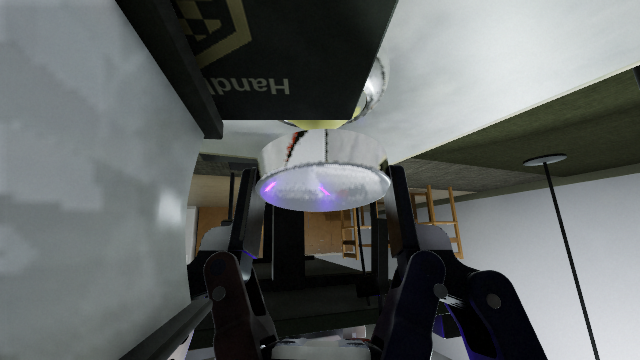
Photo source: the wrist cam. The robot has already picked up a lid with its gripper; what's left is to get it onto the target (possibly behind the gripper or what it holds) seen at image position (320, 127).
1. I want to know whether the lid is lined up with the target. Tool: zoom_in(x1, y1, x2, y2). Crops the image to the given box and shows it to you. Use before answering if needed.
zoom_in(240, 70, 410, 240)
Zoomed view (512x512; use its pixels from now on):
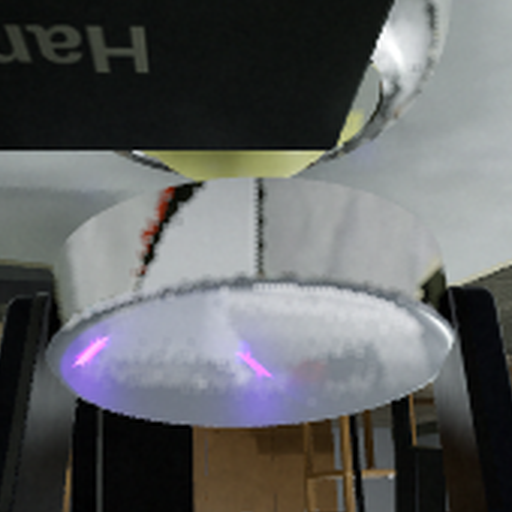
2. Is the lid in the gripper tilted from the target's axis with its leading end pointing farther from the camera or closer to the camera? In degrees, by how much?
10° farther
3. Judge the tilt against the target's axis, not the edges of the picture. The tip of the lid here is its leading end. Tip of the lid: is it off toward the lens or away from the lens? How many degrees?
Away from the lens, 10°
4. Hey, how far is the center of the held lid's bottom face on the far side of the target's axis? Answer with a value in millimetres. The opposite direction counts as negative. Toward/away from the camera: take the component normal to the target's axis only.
0.0
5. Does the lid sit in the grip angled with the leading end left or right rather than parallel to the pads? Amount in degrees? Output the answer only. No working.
2° left
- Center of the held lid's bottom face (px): [248, 289]
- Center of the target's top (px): [241, 173]
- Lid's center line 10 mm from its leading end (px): [250, 345]
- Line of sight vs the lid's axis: 63°
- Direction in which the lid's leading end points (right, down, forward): [-0.03, -0.92, 0.40]
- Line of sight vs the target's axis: 64°
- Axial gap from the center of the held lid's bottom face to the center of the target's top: 21.1 mm
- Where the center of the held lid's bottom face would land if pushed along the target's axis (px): [243, 173]
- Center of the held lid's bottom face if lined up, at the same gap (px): [246, 289]
